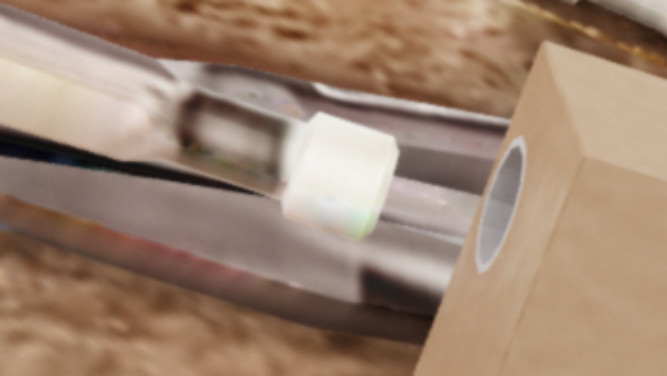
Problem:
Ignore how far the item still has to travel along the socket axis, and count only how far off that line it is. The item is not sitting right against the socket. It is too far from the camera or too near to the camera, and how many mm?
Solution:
Too far from the camera, by 5.2 mm.
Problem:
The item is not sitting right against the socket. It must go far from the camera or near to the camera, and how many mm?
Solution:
Near to the camera, by 5.2 mm.
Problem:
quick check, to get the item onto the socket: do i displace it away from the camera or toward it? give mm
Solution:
toward the camera, 5.2 mm
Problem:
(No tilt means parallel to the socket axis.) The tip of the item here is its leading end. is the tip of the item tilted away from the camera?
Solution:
no
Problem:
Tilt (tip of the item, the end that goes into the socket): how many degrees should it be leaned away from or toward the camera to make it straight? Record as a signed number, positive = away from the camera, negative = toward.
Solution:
8°
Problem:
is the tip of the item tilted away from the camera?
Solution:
no
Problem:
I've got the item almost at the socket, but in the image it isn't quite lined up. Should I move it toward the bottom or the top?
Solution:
top
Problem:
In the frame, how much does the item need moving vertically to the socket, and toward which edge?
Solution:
4.0 mm, toward the top edge
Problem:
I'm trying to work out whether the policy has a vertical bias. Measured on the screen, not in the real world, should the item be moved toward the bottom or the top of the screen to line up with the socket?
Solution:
Top
